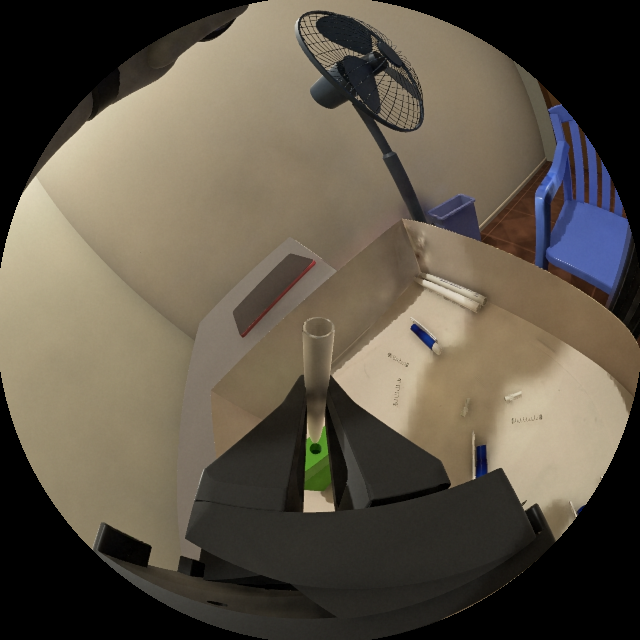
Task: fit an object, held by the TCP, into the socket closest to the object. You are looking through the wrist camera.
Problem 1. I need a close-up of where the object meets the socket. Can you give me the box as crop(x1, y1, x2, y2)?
crop(250, 380, 350, 480)
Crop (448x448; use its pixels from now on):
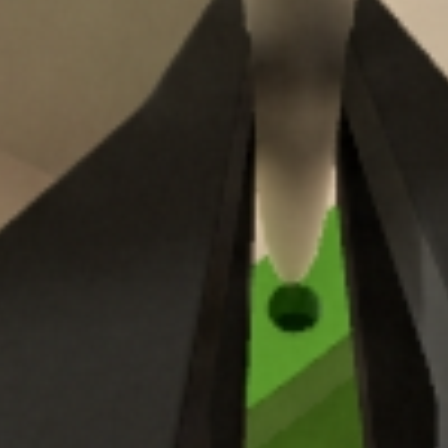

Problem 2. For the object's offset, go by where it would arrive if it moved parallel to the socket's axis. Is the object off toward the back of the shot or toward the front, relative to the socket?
Toward the front

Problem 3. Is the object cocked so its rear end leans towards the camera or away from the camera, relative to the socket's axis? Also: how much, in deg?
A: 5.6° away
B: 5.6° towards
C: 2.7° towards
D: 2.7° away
C
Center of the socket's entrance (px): (294, 308)
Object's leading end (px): (291, 270)
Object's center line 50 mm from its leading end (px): (294, 129)
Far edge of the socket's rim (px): (293, 283)
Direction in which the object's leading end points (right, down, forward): [-0.03, 0.76, 0.64]
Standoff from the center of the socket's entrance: 23.2 mm
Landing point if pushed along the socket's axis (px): (292, 317)
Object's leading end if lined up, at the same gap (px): (293, 260)
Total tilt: 2.8°
